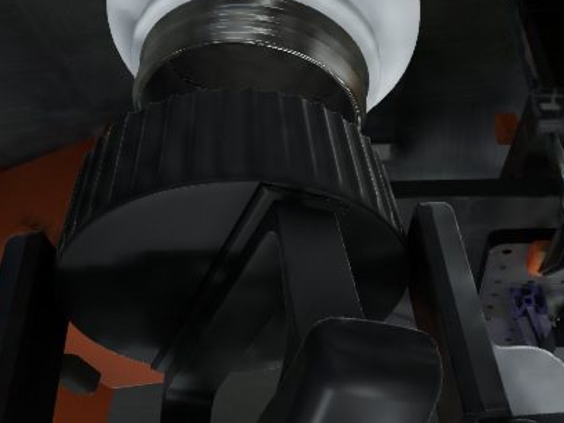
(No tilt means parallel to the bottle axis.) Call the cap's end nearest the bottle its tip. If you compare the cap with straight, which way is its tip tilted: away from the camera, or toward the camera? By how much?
Away from the camera, 8 degrees
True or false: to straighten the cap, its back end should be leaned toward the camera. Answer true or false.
false
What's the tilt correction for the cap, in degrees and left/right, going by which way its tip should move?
7° right
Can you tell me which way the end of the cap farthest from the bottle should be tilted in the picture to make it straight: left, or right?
Left
